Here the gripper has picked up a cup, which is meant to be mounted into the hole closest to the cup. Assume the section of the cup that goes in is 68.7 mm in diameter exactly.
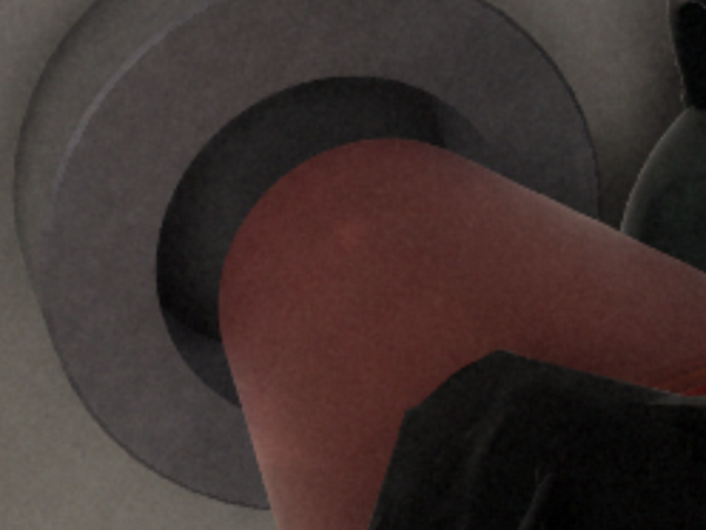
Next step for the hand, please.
Shift the cup 4.6 mm to the left and 5.9 mm toward the top of the picture. Then slide it straight in.
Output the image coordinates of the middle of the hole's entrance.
(344, 259)
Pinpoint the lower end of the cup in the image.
(373, 288)
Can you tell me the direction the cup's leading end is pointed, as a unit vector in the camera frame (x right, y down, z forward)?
[-0.41, -0.41, 0.81]
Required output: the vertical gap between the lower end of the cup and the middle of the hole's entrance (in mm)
2.3 mm
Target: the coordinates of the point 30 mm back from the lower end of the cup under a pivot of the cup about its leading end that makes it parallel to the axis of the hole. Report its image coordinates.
(427, 351)
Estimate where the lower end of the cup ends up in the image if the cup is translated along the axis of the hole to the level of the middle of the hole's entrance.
(369, 284)
